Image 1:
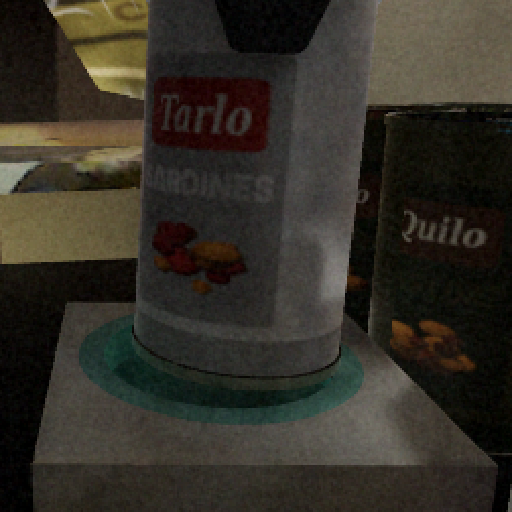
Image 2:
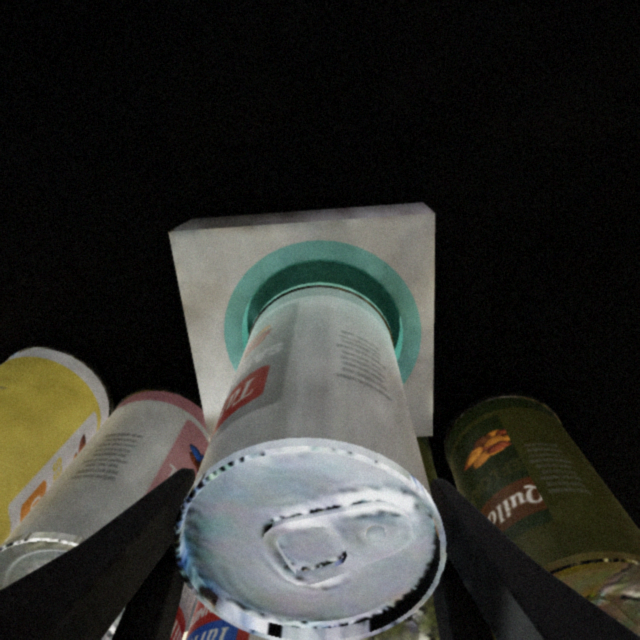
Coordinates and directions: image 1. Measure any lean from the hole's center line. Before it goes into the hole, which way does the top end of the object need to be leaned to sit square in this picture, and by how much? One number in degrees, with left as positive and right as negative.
2°

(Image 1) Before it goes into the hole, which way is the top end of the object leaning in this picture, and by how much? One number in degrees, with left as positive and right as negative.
-2°

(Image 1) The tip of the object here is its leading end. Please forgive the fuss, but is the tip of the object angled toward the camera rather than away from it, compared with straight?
Yes

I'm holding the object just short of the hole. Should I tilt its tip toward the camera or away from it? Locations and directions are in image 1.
Away from the camera.

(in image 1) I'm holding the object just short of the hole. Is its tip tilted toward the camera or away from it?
Toward the camera.

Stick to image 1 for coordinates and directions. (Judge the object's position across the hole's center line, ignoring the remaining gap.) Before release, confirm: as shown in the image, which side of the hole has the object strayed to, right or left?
Right
